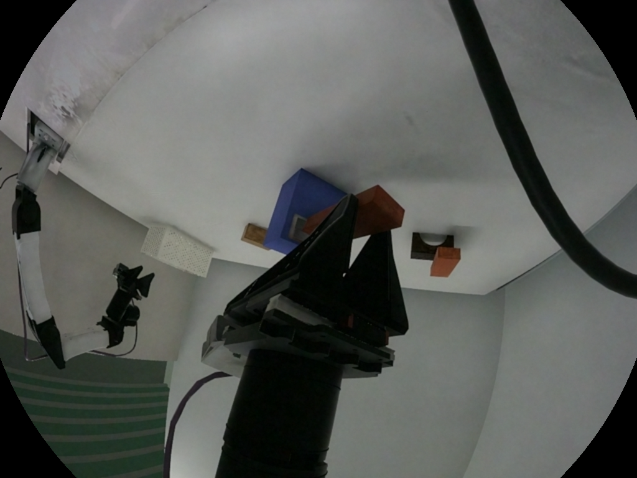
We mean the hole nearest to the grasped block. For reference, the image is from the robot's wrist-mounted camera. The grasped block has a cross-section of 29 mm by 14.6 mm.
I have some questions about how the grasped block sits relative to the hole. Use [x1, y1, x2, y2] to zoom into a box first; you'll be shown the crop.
[280, 150, 440, 310]
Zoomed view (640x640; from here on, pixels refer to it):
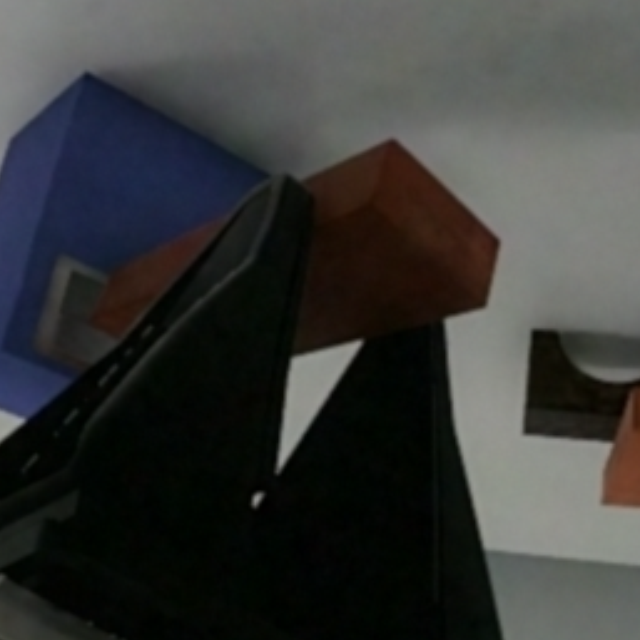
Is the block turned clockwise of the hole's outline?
Yes.
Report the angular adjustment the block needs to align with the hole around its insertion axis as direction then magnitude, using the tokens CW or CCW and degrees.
CCW 10.1
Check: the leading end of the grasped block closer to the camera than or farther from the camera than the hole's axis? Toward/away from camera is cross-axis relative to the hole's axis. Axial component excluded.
farther
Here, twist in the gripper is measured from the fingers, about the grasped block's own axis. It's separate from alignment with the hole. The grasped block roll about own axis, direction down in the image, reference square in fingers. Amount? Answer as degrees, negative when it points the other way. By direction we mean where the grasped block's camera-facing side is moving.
2.0
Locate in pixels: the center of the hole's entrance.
(123, 334)
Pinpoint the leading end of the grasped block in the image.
(148, 328)
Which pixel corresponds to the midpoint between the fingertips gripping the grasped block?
(306, 277)
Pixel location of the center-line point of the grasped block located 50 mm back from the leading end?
(289, 278)
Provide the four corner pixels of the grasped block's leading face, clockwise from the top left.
(110, 269), (205, 335), (184, 387), (86, 321)
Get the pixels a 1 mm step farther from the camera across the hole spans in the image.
3.6
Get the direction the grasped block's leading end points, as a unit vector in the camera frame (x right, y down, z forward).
[-0.54, 0.17, 0.83]
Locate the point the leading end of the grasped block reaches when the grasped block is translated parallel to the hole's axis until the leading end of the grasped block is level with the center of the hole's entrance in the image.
(137, 332)
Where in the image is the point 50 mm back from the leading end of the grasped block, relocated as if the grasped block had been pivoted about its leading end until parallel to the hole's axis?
(288, 275)
